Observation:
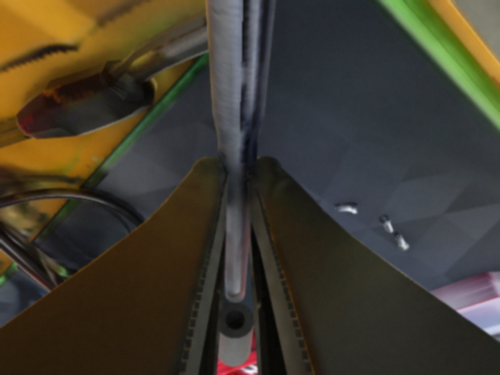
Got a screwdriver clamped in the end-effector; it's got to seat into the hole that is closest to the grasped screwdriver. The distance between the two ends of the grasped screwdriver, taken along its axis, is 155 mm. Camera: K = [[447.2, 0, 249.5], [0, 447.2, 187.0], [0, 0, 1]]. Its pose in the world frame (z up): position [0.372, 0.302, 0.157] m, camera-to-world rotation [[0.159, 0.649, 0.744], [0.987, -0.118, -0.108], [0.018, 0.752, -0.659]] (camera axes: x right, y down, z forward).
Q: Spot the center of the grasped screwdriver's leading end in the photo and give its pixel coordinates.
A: [235, 293]

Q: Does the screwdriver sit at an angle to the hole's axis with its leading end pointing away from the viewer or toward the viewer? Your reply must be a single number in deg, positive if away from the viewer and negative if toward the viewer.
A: +12.4

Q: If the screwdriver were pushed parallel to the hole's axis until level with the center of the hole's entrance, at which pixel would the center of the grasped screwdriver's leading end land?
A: [234, 318]

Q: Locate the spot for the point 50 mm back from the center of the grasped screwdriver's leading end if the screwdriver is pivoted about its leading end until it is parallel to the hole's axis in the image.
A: [239, 207]

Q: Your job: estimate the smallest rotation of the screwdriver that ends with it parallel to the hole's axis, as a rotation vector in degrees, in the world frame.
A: [-3, -12, -1]

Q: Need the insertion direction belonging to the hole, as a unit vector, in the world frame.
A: [0.98, -0.21, 0.00]

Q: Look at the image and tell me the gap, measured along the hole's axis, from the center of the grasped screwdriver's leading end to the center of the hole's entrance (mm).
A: 21.4 mm

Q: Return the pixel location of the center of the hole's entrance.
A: [235, 319]

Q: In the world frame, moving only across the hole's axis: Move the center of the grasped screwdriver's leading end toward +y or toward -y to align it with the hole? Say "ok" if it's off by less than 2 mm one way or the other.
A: ok

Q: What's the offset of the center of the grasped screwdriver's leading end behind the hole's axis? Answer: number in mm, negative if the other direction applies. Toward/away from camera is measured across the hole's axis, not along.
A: +0.4

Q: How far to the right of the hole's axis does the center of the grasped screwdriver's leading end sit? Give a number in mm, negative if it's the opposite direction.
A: -0.4

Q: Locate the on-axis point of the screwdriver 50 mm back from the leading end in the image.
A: [236, 241]

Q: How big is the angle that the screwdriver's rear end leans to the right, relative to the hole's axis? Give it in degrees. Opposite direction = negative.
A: -0.5

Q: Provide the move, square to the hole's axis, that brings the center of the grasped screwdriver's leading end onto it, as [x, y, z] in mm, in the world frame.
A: [0.1, 0.4, 0.4]

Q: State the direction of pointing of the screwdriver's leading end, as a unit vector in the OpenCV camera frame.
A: [-0.03, 0.48, 0.87]

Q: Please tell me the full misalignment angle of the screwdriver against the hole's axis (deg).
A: 12.4°
